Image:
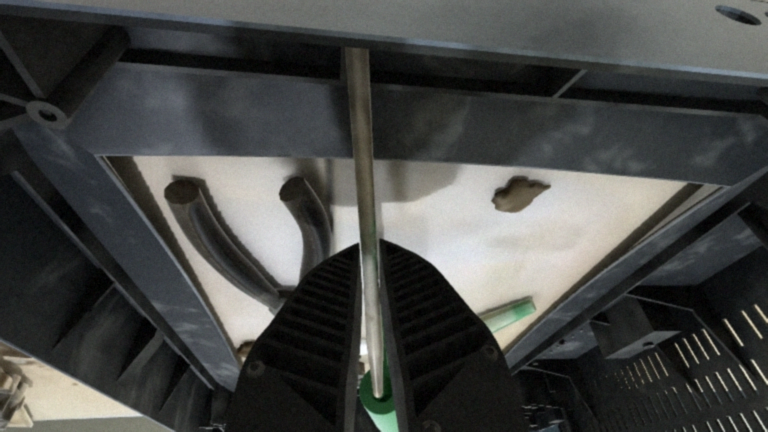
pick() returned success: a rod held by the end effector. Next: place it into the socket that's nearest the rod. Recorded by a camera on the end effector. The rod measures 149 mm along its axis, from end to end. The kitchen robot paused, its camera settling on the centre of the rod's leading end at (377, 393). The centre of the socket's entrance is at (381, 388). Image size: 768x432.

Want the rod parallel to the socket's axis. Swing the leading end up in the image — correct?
yes
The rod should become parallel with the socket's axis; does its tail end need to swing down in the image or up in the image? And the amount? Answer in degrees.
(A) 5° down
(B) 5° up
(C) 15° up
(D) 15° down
D
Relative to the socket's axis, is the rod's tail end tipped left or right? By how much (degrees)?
right, 4°
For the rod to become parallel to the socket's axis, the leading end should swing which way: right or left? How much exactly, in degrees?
right, 4°
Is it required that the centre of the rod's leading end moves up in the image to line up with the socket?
yes
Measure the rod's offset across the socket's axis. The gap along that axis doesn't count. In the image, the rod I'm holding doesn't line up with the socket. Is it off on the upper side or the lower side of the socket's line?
lower
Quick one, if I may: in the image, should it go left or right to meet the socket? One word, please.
right
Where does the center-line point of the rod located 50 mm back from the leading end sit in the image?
(373, 324)
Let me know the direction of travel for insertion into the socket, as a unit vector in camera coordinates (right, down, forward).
[0.09, 0.62, 0.78]
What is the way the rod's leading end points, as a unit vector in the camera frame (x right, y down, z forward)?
[0.02, 0.80, 0.60]
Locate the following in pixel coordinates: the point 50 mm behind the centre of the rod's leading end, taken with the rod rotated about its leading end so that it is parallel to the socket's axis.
(363, 358)
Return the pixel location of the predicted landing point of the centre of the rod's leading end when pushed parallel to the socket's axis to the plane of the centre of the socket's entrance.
(379, 397)
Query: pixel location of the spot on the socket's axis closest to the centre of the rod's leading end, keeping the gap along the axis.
(380, 383)
